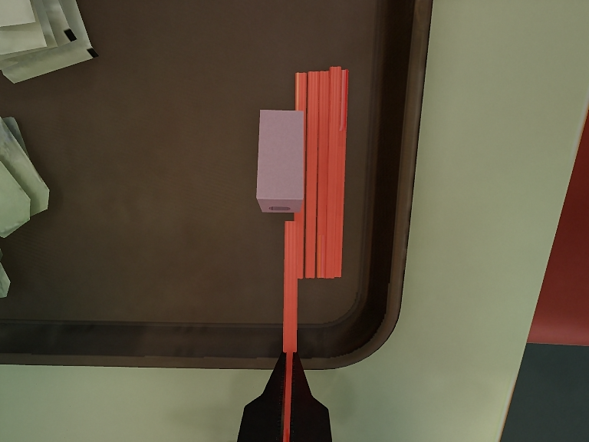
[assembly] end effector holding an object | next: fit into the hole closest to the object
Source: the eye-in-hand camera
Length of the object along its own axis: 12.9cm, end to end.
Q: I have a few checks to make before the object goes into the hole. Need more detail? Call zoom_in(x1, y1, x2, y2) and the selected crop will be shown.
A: zoom_in(250, 190, 350, 290)
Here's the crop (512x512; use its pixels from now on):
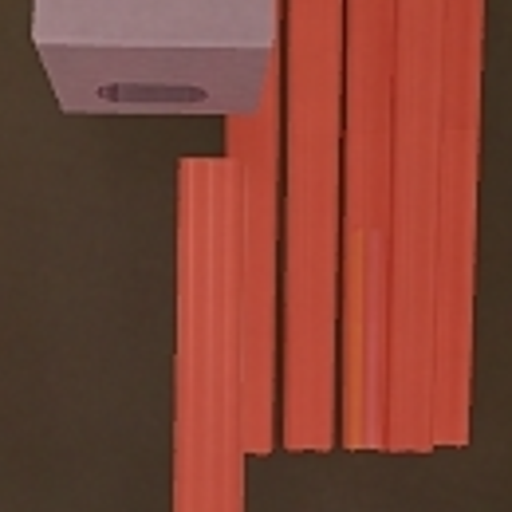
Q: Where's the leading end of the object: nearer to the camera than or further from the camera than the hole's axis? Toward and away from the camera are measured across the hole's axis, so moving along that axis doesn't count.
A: Further
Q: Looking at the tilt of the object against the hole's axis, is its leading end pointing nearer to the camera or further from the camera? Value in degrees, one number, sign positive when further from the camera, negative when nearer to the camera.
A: -5
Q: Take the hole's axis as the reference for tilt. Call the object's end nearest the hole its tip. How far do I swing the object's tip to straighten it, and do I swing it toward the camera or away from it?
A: 5°, away from the camera
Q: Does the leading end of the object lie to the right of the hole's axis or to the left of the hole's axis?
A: Right
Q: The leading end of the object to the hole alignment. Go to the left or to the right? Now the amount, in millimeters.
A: 6 mm left
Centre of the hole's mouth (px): (152,94)
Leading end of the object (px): (212,160)
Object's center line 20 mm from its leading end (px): (210,362)
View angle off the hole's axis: 75°
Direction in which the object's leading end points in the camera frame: [0.01, -0.99, 0.13]
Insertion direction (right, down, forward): [0.01, -0.98, 0.21]
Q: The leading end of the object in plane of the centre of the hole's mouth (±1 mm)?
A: No
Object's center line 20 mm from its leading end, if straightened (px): (210,362)
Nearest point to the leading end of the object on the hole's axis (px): (151,144)
